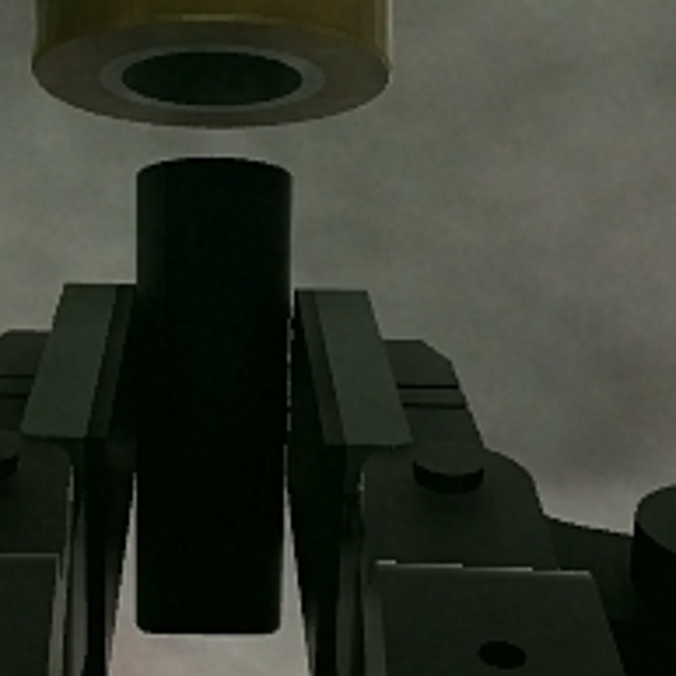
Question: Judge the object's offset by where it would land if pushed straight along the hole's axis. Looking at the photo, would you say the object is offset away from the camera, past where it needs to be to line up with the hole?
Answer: Yes
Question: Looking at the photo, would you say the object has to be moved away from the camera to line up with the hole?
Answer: No
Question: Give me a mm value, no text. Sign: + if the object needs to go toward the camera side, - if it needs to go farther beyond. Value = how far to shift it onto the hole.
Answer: 9.7
